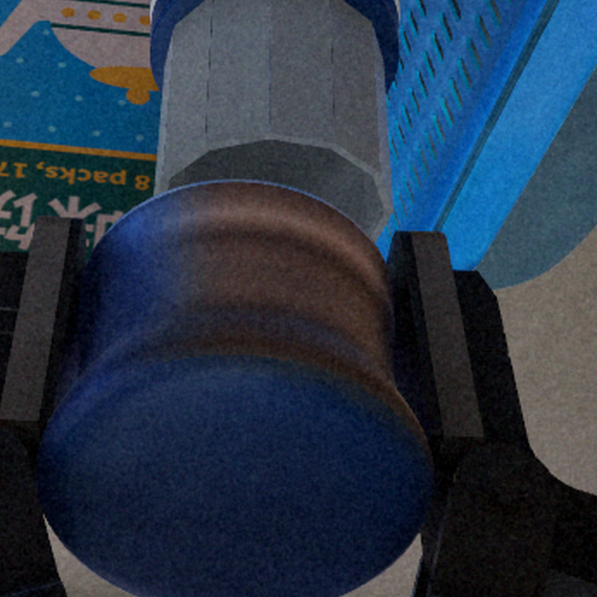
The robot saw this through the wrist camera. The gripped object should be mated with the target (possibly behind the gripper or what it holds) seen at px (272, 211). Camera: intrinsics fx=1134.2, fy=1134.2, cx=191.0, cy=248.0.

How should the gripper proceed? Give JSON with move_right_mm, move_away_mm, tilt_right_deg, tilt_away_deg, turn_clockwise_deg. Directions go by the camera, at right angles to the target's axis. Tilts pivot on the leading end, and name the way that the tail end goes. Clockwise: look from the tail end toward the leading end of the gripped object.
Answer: {"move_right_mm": 5.5, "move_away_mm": 9.7, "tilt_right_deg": -1, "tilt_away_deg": 18, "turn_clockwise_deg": 0}
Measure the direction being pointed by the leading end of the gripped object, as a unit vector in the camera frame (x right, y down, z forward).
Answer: [0.04, -0.60, 0.80]
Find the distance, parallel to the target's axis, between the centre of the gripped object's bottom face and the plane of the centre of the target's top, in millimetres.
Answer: 25.7 mm
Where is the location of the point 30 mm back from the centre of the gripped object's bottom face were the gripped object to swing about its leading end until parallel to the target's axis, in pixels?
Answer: (230, 498)
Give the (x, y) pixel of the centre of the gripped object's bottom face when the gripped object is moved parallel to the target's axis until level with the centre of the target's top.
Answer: (239, 175)
